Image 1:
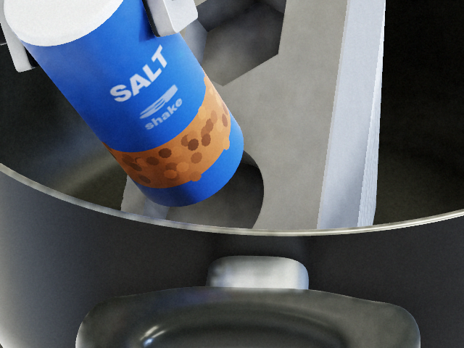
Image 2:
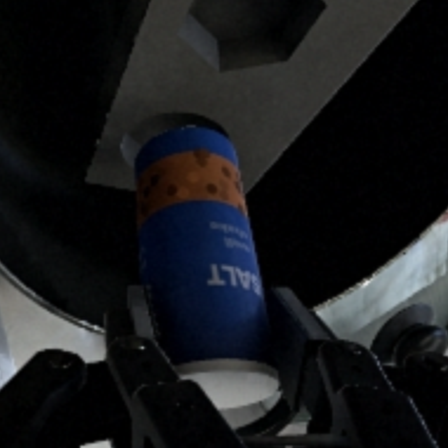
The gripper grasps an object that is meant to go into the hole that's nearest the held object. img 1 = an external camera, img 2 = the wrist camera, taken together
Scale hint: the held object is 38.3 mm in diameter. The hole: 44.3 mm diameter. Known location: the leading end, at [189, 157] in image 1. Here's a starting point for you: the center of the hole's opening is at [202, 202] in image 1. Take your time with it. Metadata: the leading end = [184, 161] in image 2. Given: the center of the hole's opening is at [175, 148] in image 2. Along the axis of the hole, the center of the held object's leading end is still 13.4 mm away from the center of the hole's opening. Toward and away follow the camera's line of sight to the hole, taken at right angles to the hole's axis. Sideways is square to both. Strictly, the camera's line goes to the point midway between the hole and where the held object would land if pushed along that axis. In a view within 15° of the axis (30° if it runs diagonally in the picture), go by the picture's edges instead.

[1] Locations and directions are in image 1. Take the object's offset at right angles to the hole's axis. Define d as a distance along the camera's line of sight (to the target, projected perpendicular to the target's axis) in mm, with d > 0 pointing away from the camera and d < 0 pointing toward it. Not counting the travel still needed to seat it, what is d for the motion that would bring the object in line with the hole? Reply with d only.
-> -6.5

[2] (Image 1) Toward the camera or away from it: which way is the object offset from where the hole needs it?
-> Away

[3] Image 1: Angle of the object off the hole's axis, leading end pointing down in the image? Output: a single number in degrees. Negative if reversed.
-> 6.0
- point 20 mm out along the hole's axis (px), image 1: [175, 176]
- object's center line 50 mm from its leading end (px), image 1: [124, 67]
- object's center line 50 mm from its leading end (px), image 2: [198, 275]
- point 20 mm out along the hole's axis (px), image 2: [175, 189]
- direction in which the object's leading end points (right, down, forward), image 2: [-0.02, -0.83, 0.55]
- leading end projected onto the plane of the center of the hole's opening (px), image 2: [183, 133]
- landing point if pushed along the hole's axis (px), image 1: [207, 175]
